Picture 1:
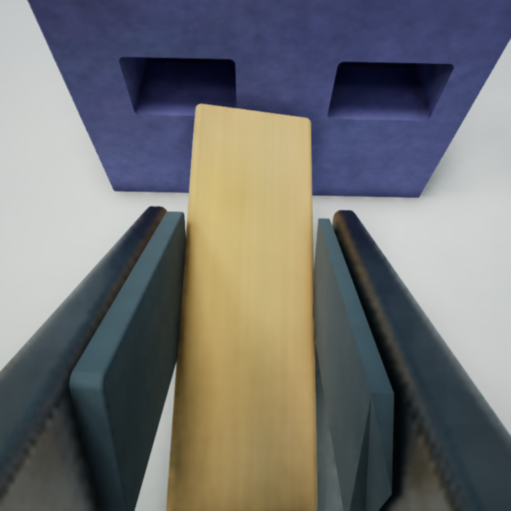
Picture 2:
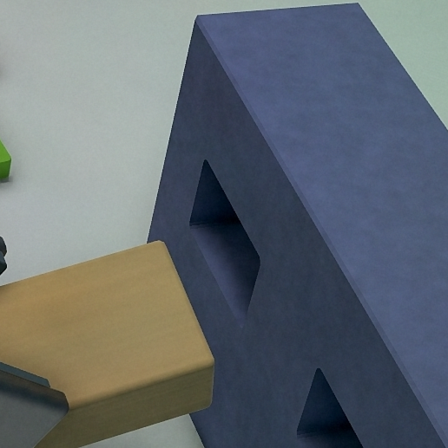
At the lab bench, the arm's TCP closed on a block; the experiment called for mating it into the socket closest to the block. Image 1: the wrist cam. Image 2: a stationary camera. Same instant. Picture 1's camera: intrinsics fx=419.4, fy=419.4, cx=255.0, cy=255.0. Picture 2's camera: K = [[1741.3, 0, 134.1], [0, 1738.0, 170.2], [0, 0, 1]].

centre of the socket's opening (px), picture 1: [181, 89]
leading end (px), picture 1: [249, 128]
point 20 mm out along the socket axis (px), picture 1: [171, 151]
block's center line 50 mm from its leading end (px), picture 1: [242, 356]
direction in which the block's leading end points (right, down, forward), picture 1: [0.02, -0.96, 0.28]
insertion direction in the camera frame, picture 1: [0.02, -0.87, 0.49]
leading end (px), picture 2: [188, 321]
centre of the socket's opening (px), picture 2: [223, 242]
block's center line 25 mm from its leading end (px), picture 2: [39, 366]
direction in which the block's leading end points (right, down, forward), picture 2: [0.95, -0.27, 0.19]
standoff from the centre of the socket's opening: 12.5 mm
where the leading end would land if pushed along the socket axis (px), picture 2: [259, 311]
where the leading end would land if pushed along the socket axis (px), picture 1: [250, 90]
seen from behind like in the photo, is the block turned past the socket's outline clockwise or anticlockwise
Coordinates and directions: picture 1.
clockwise
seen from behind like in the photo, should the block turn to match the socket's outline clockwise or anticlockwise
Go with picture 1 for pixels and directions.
anticlockwise
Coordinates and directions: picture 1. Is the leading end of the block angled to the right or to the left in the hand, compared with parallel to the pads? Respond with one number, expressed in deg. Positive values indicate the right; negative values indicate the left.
-0.1
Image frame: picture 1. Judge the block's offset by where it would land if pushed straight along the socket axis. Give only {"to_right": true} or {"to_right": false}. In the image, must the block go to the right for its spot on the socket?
{"to_right": false}
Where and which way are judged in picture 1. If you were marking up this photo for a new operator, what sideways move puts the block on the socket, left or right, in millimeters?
Left, 16.4 mm
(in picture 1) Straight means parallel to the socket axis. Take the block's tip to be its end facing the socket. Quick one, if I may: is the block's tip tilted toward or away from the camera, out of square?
Toward
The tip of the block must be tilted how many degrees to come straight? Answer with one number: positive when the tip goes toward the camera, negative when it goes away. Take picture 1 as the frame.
-12.8°
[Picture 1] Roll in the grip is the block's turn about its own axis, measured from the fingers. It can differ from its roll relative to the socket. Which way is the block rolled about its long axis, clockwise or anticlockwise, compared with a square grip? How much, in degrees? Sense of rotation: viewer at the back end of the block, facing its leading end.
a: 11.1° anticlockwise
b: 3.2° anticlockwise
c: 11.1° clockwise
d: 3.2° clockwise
c
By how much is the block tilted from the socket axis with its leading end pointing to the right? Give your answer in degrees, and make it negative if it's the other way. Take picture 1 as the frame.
-1.7
